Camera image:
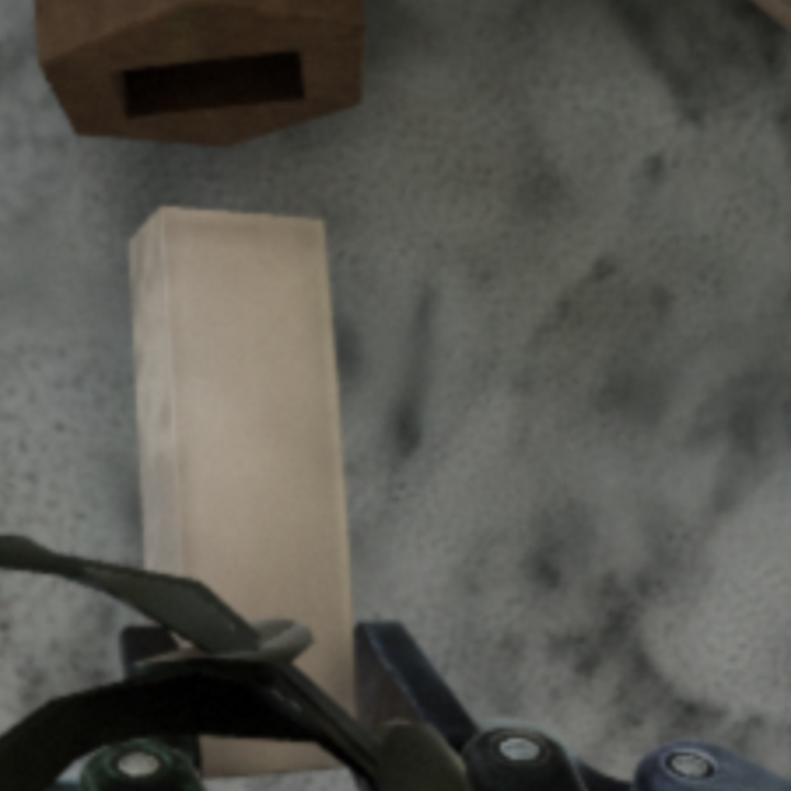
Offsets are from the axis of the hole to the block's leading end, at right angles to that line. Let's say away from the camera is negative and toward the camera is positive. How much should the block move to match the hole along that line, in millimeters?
+3.0 mm
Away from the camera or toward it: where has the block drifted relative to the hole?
Away from it
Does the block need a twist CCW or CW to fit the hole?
It needs a 26° twist CCW.
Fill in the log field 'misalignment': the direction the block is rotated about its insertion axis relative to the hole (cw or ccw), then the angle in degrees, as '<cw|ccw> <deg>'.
cw 26
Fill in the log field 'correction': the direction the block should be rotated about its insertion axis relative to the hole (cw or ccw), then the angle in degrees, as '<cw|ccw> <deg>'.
ccw 26
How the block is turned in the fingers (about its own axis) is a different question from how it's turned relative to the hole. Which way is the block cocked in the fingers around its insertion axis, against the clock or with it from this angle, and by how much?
With the clock, 13°
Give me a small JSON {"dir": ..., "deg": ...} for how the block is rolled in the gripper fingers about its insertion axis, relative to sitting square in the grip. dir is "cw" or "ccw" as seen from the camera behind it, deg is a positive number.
{"dir": "cw", "deg": 13}
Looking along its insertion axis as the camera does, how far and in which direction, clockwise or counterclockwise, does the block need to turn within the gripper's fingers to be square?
It needs to turn 13° counterclockwise in the fingers.
